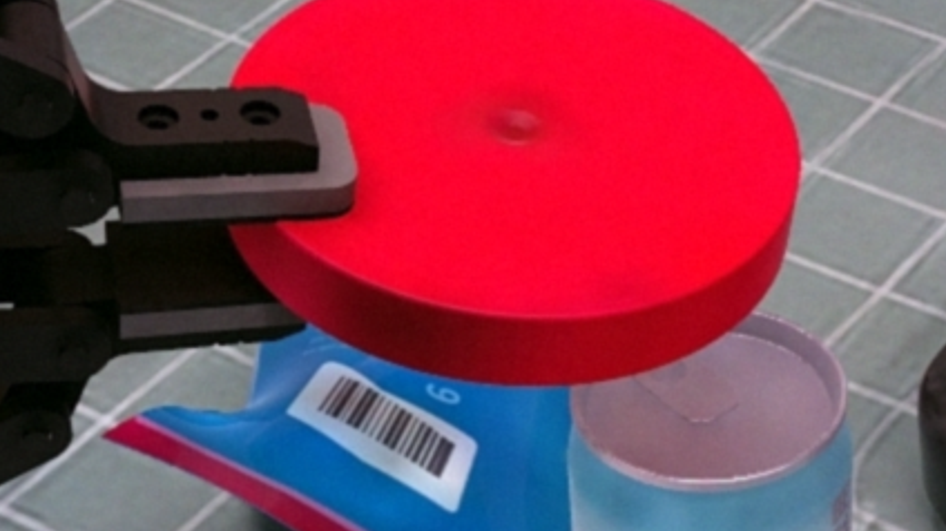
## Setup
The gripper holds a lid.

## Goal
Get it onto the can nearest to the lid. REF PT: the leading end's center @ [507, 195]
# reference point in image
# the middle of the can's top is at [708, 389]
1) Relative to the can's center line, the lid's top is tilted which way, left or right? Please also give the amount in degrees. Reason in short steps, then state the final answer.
Leading end at [507, 195]
10 mm back along its center line: [512, 149]
If it were straight, that would be at [503, 147]
The difference has a component of 8.8 px right
At about 5.94 px/mm, that's 8.8 / 5.94 = 1.5 mm
Its top leans asin(1.5 / 10) = 9° that way, so its leading end points left
So: 9 deg right

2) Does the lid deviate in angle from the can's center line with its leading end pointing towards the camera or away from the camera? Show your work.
If it were straight, the lid would be seen about 54° from end-on
It's seen about 51° from end-on
Its top leans 54 - 51 = 3° towards the camera, so its leading end points away from the camera
So: Away

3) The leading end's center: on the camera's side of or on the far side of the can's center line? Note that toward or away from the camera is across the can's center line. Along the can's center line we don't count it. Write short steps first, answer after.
Leading end at [507, 195], can at [708, 389]
Gap along the axis ≈ 40.9 mm
Pushed straight on, it lands at [521, 380]
Its miss has a component of 19.3 px away from the camera
Scale that way ≈ 3.59 px/mm
Offset = 19.3 / 3.59 = 5.4 mm
So: Far side

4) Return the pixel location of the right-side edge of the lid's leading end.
[787, 213]

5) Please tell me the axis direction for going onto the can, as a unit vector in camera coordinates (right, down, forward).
[0.03, 0.80, 0.59]

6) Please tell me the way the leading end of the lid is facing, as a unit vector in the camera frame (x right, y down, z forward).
[-0.11, 0.77, 0.63]

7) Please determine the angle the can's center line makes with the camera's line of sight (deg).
50

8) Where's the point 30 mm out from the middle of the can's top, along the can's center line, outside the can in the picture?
[705, 255]
